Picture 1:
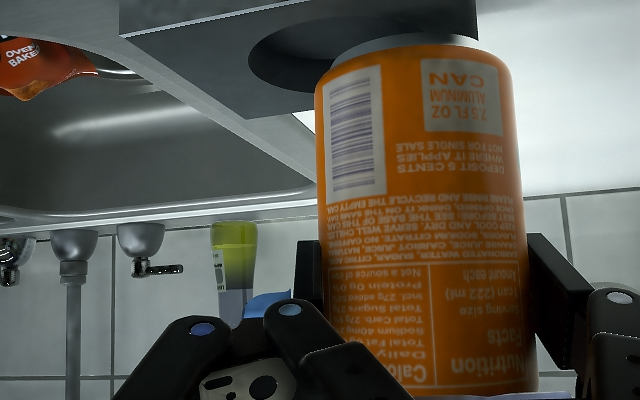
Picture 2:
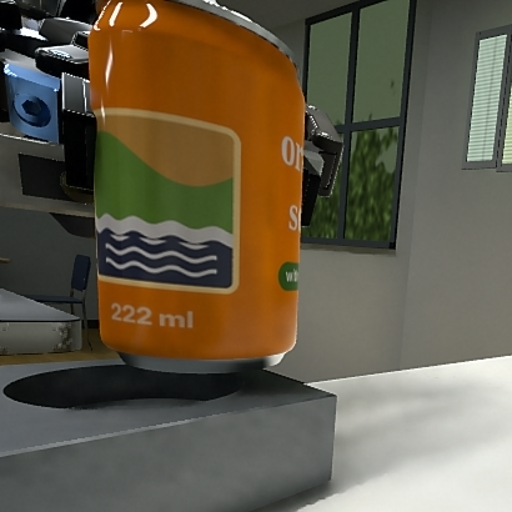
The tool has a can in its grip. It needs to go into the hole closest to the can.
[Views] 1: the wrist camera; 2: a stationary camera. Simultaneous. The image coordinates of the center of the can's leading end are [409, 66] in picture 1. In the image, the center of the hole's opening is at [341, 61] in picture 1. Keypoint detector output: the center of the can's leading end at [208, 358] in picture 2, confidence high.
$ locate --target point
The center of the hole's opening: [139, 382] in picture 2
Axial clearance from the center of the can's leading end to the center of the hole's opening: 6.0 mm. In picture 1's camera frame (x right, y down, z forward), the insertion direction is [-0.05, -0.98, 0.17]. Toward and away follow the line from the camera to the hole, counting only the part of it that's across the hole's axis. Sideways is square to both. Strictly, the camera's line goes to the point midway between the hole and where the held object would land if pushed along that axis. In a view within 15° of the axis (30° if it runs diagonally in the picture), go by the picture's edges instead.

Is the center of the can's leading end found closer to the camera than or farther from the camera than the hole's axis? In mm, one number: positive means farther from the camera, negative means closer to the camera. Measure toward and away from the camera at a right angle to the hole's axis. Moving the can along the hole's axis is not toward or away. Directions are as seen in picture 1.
-5.2
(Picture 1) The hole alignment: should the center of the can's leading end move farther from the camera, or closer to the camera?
farther
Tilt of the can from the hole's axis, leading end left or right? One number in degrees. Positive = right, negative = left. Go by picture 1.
1
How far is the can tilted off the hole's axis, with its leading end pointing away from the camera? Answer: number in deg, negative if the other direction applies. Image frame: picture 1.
0
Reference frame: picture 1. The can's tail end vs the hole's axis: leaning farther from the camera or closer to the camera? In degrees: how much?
0°
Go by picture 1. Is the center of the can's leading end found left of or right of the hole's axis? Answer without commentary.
right
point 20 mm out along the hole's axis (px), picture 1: [344, 121]
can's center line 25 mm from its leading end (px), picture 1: [413, 146]
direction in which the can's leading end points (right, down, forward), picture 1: [-0.03, -0.99, 0.16]
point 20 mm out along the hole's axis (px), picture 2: [139, 320]
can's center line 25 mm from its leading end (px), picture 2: [208, 289]
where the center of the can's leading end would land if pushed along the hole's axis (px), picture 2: [207, 375]
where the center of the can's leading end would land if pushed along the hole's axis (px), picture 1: [407, 47]
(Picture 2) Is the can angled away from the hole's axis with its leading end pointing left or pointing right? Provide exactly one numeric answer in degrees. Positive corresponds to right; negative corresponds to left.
1
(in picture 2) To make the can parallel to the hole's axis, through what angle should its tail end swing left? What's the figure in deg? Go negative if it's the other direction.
-1
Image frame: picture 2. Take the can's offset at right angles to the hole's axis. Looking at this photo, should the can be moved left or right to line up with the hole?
It should be moved left.
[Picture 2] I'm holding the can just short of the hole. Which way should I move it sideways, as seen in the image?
Left.
